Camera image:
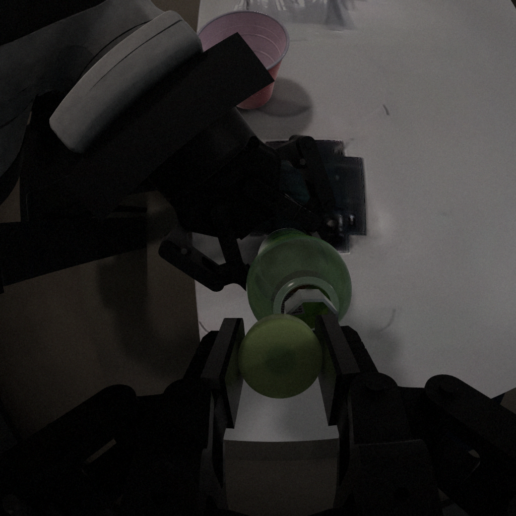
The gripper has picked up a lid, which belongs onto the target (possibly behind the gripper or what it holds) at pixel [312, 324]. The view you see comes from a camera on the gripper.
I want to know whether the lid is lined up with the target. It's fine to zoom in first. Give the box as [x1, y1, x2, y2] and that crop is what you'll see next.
[130, 260, 350, 480]
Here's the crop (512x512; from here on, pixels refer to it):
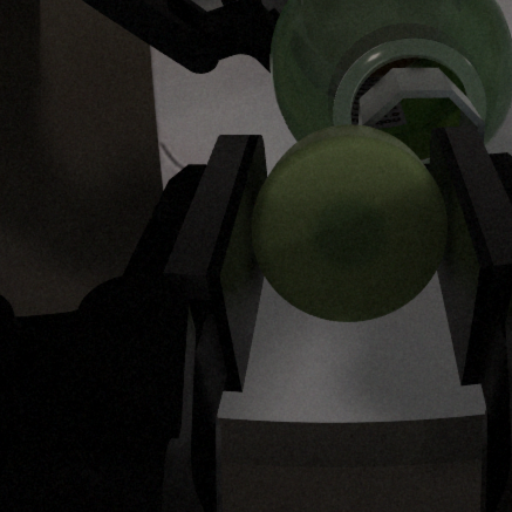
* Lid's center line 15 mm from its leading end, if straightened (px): [350, 256]
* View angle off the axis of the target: 25°
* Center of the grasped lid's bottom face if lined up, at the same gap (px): [429, 167]
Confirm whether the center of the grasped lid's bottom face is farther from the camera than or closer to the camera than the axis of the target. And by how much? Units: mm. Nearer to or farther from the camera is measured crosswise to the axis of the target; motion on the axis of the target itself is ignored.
Farther, 4.8 mm
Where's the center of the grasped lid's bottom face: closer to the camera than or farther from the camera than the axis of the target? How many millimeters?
Farther, 4.8 mm
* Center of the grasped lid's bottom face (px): [349, 208]
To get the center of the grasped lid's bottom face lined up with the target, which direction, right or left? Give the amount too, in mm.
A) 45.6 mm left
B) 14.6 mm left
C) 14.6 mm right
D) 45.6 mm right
C
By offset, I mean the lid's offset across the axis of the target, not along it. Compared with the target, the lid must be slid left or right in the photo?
Right
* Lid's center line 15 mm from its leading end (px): [349, 229]
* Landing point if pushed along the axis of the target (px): [348, 187]
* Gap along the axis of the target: 8.1 mm
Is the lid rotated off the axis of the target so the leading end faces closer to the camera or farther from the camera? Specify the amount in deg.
Farther, 17°
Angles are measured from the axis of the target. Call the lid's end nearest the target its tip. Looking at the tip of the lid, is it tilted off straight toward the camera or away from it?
Away
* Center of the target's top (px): [423, 148]
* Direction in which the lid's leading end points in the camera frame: [0.08, 0.15, 0.99]
